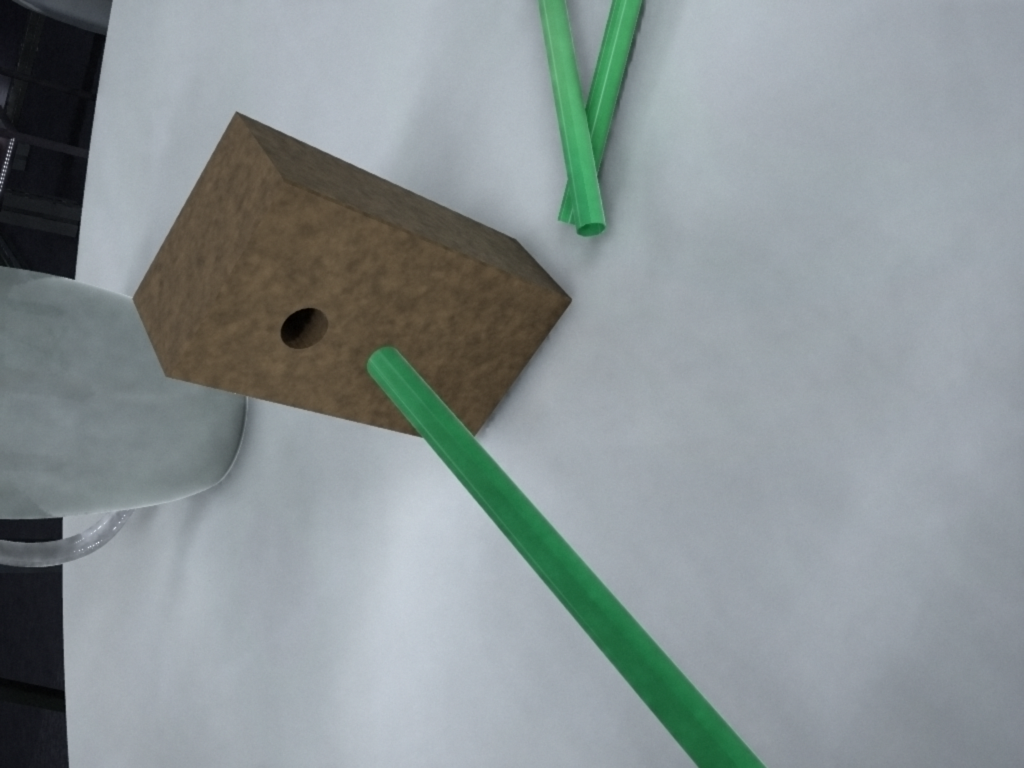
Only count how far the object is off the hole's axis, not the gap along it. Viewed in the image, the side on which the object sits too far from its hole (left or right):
Right
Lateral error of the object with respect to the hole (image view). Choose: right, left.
Right
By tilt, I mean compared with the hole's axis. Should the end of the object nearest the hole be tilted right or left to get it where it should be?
right
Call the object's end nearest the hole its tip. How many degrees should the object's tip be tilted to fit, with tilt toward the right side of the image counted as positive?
5°
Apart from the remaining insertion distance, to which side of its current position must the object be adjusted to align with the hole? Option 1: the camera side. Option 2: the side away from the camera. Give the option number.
2
